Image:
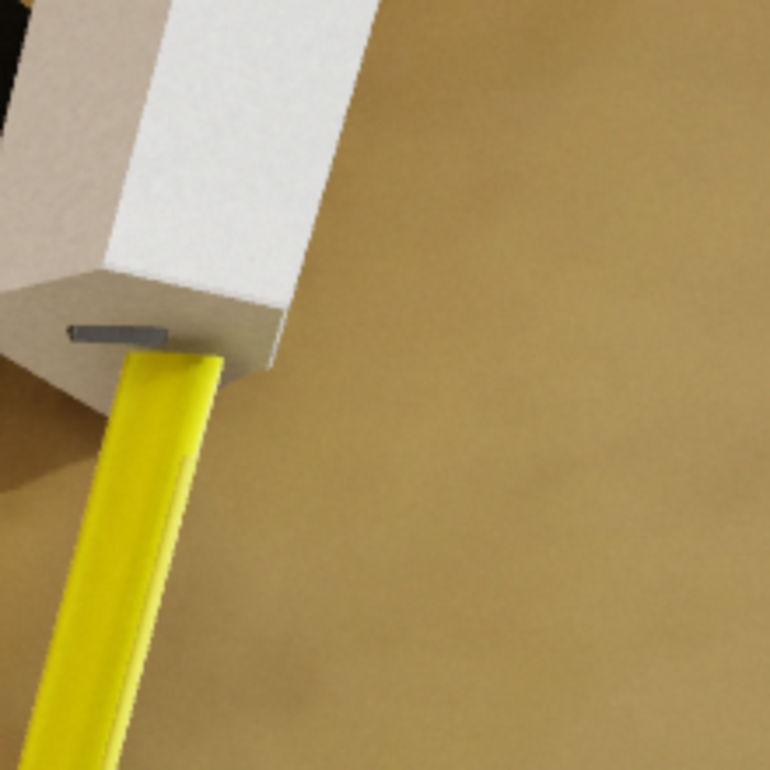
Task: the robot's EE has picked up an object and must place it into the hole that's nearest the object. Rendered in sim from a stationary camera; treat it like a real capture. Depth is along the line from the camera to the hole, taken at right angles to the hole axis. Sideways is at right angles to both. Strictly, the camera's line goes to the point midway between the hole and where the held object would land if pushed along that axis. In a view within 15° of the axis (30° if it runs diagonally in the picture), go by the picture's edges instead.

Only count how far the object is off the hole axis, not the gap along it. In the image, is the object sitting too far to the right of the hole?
Yes
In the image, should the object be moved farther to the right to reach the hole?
No
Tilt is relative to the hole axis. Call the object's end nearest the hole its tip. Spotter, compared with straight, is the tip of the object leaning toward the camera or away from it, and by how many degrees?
Toward the camera, 3°
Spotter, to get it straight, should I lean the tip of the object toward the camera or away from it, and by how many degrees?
Away from the camera, 3°
